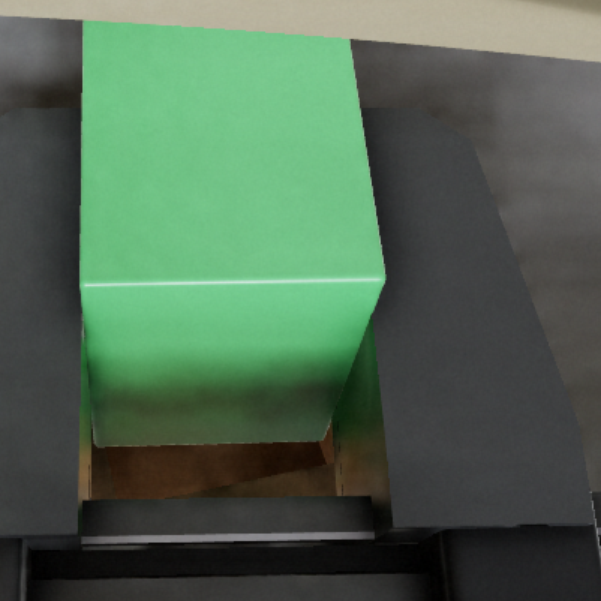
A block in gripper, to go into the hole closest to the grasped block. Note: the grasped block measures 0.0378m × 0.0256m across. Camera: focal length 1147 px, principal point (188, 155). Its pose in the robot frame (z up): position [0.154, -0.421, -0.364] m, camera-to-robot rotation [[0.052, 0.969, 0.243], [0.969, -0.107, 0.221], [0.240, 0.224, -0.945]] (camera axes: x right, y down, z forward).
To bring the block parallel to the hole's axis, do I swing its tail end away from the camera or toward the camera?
away
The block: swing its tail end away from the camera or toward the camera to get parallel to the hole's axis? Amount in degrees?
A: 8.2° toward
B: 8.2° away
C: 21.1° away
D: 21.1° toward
B
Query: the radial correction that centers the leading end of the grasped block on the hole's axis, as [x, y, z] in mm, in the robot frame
[-1.3, 0.8, -1.9]
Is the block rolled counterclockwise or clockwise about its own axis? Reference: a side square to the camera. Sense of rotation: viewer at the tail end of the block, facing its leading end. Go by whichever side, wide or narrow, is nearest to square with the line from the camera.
counterclockwise
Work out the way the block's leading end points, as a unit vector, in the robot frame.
[0.74, 0.09, -0.67]
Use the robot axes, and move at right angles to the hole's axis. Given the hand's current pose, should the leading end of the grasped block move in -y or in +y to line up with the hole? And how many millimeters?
+y, 0.8 mm
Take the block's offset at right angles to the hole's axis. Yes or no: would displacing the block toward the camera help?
No
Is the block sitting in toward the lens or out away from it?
in
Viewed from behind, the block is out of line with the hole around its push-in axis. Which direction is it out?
Clockwise
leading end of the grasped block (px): (201, 292)
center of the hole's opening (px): (198, 335)
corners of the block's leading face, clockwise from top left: (95, 161), (293, 159), (324, 442), (94, 448)
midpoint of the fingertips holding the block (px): (210, 131)
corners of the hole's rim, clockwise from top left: (58, 229), (261, 197), (358, 457), (118, 508)
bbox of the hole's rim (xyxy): [58, 197, 358, 508]
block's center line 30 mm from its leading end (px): (216, 152)
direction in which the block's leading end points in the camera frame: [-0.04, 0.56, 0.83]
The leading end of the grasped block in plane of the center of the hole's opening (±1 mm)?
no
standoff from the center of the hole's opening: 13.1 mm
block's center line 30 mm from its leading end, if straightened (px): (219, 118)
